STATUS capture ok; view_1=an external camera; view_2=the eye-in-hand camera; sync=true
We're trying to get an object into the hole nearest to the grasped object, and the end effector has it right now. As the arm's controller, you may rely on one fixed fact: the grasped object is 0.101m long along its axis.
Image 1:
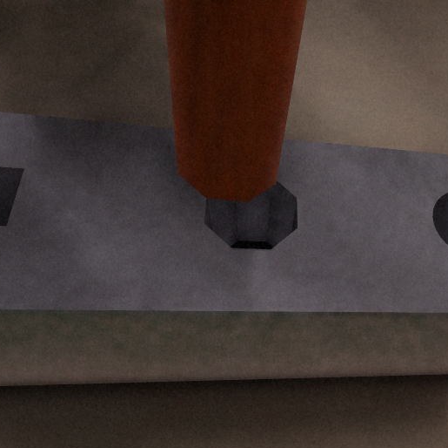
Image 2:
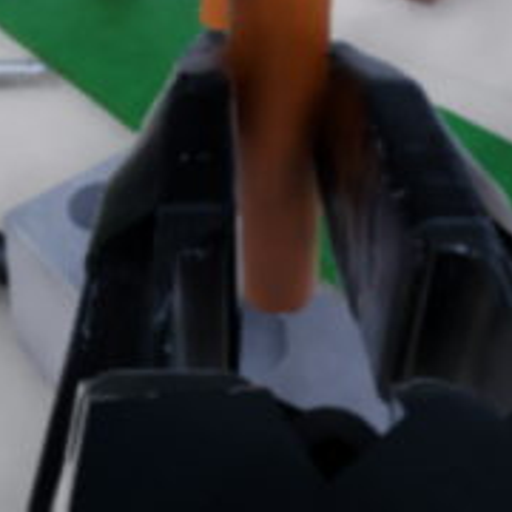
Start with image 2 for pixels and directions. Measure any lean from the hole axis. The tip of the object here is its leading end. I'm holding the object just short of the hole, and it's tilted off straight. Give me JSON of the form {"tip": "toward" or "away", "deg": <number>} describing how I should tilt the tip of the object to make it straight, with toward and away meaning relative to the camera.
{"tip": "toward", "deg": 2.2}
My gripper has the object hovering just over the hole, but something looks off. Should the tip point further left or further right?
Further left.
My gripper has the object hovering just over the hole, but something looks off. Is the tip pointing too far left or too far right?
Too far right.
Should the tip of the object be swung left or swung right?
It should be swung left.
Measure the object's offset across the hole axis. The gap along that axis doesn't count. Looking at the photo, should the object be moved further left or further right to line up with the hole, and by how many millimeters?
Further left, 4.8 mm
